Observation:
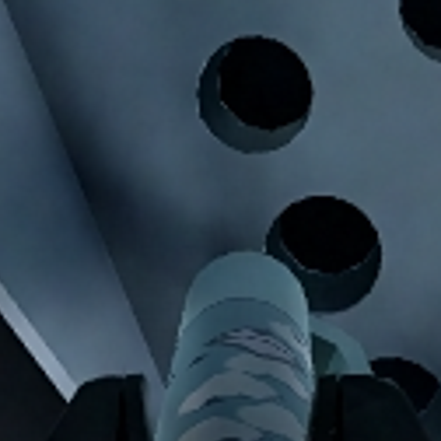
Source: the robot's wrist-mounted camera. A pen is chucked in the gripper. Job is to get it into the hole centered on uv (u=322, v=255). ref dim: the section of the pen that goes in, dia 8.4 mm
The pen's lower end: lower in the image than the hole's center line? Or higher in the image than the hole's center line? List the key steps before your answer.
Leading end at (247, 289), hole at (322, 255)
Gap along the axis ≈ 1.1 mm
Pushed straight in, it lands at (248, 287)
Its miss has a component of 33.6 px toward the bottom of the picture
Scale that way ≈ 10.21 px/mm
Offset = 33.6 / 10.21 = 3.3 mm
Answer: lower
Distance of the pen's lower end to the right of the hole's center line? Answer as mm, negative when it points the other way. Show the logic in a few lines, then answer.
Leading end at (247, 289), hole at (322, 255)
Gap along the axis ≈ 1.1 mm
Pushed straight in, it lands at (248, 287)
Its miss has a component of 74.0 px to the left
Scale that way ≈ 10.07 px/mm
Offset = 74.0 / 10.07 = 7.3 mm
Answer: -7.3
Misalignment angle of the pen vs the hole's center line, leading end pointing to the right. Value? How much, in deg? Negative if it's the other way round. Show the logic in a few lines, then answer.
Leading end at (247, 289)
50 mm back along its center line: (238, 407)
If it were straight, that would be at (185, 420)
The difference has a component of 53.1 px to the right
At about 13.7 px/mm, that's 53.1 / 13.7 = 3.9 mm
Its back end leans asin(3.9 / 50) = 4° that way, so its leading end points to the left
Answer: -4
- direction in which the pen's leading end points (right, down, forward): [0.00, 0.07, 1.00]
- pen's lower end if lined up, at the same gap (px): (322, 257)
